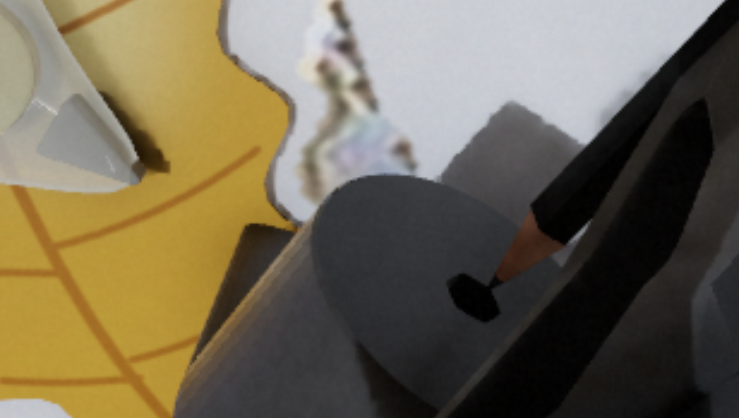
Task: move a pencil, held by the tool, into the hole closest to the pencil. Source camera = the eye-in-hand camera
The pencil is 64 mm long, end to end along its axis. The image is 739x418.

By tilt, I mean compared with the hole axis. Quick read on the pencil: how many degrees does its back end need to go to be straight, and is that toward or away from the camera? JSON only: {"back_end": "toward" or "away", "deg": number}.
{"back_end": "away", "deg": 8}
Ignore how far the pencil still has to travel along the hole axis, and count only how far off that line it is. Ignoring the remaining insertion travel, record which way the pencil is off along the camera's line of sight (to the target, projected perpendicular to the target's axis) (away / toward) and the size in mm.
Toward, 1.7 mm
